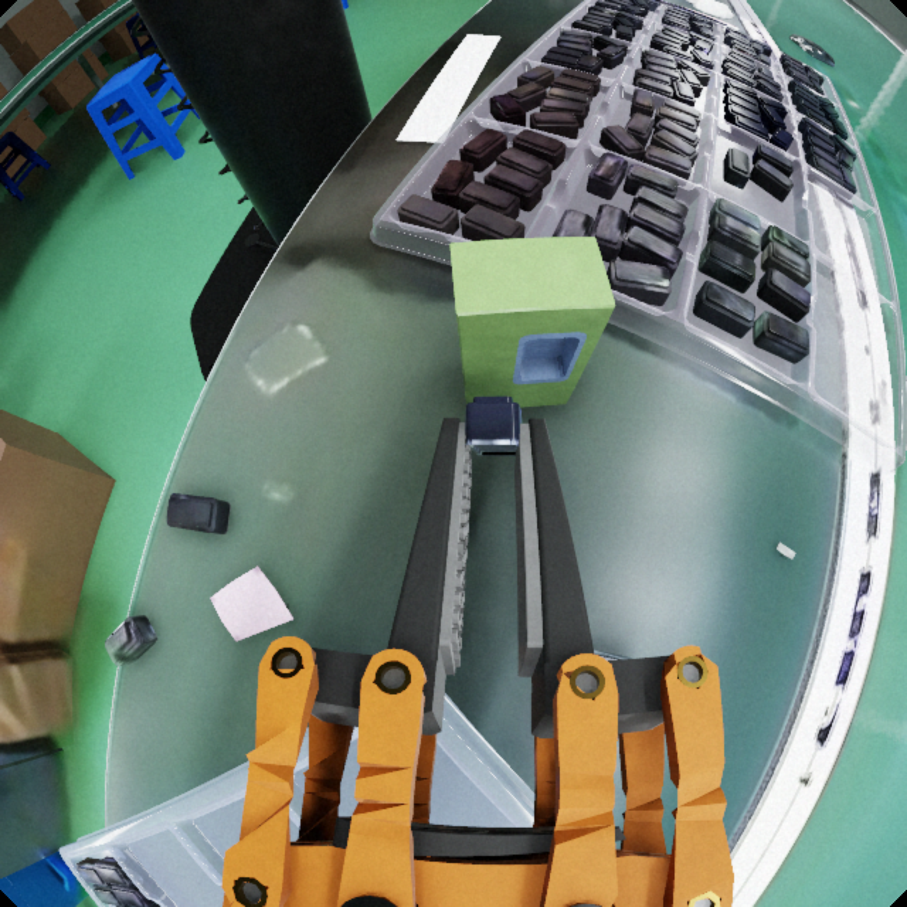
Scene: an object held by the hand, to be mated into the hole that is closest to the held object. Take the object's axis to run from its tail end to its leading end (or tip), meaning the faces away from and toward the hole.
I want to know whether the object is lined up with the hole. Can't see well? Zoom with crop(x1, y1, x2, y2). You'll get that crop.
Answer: crop(340, 300, 620, 580)
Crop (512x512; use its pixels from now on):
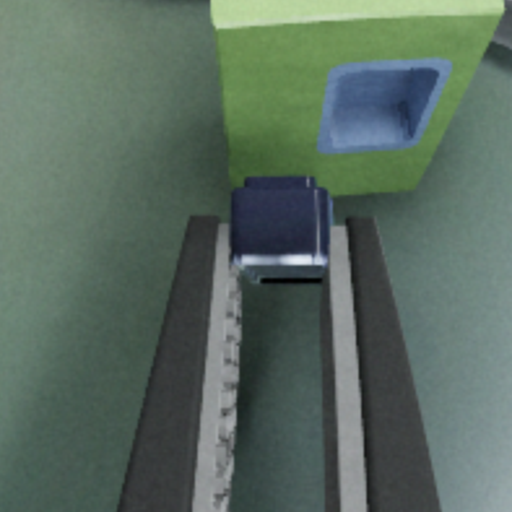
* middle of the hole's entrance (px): (378, 111)
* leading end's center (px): (286, 193)
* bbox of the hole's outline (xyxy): [325, 67, 442, 148]
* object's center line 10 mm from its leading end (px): (286, 255)
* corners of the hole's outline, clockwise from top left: (339, 72), (442, 67), (410, 142), (325, 148)
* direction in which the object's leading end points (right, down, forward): [0.02, -0.99, 0.11]
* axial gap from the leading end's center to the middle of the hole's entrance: 13 mm
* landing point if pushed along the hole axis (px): (278, 118)
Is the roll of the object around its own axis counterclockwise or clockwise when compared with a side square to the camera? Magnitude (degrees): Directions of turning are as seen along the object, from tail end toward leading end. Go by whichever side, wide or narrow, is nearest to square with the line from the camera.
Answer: 5° counterclockwise
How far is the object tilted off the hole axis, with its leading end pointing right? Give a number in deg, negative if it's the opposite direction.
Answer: 7
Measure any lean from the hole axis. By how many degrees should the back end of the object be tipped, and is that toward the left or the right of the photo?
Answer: 7°, toward the right.
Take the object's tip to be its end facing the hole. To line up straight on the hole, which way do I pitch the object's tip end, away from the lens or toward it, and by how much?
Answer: Away from the lens, 6°
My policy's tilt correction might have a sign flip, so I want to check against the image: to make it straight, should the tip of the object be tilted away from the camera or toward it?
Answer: The tip should be tilted away from the camera.
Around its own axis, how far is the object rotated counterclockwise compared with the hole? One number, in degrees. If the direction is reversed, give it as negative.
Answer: 7
